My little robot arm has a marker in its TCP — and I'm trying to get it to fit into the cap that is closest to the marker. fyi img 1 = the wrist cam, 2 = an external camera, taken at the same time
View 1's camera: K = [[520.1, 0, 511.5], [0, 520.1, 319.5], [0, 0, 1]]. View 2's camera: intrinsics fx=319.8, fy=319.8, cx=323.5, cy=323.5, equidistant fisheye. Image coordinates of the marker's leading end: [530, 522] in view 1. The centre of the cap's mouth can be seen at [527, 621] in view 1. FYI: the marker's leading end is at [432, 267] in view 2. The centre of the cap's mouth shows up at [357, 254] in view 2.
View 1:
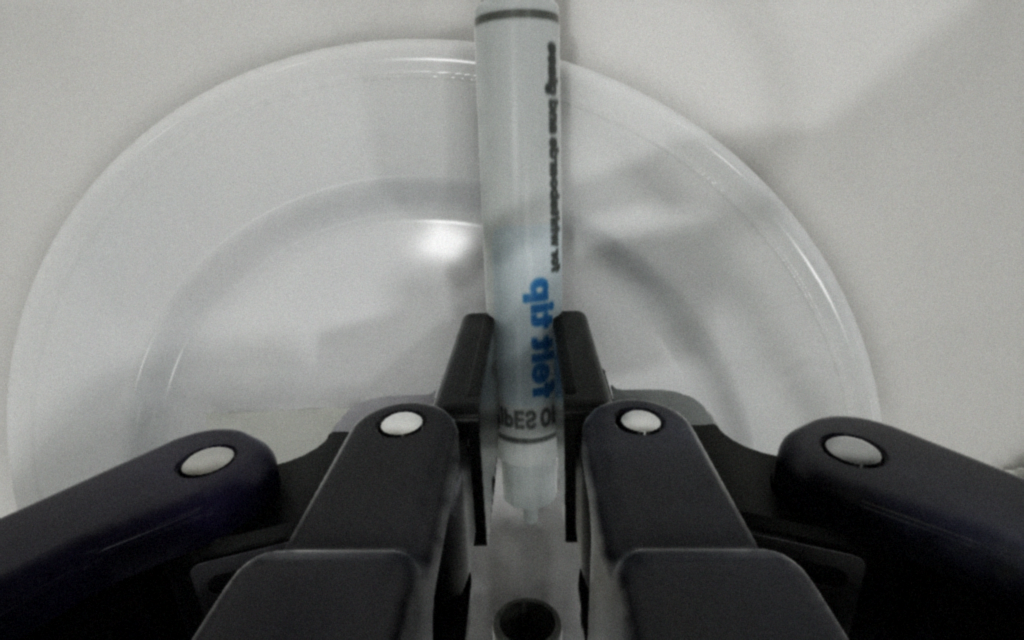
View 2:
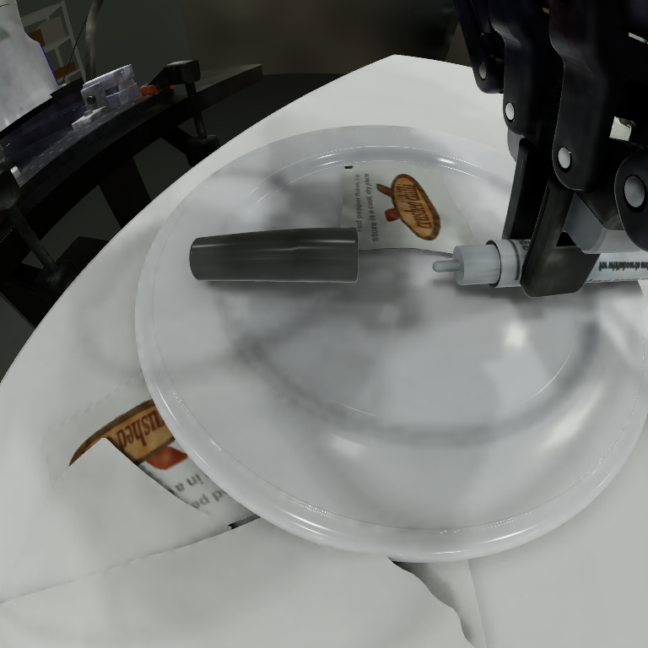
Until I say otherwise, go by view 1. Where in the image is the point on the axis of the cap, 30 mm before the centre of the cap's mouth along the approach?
[527, 495]

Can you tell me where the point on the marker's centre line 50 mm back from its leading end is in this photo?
[524, 298]

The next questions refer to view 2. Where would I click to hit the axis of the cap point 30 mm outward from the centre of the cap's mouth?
[462, 258]

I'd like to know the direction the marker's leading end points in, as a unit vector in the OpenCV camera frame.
[-0.99, 0.08, 0.14]

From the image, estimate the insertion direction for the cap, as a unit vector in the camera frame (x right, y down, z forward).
[-1.00, 0.00, 0.06]

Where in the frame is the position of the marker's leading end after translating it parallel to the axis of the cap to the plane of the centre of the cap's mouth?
[356, 265]

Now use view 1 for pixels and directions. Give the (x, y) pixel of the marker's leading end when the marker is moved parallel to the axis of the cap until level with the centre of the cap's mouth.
[530, 610]

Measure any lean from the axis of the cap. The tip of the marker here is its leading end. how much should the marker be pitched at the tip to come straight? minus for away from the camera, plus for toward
+7°

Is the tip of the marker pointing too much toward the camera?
No

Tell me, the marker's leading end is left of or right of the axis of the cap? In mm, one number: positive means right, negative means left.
+1

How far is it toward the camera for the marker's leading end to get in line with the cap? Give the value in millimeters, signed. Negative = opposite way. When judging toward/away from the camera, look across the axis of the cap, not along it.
+3

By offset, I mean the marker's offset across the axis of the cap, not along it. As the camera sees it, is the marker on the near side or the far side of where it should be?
the far side

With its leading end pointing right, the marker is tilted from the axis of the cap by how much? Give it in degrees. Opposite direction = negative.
+1

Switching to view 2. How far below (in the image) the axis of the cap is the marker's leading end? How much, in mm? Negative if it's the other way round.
+3
